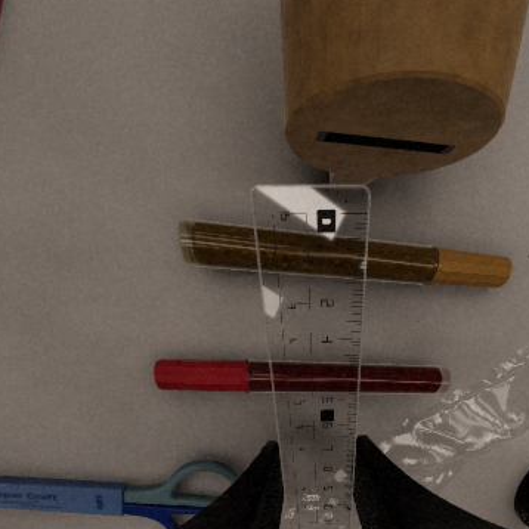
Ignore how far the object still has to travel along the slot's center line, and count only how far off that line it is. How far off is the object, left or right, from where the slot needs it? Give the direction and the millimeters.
17.8 mm left
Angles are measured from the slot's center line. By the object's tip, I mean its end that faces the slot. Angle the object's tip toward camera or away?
away
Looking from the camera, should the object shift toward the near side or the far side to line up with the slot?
Far side
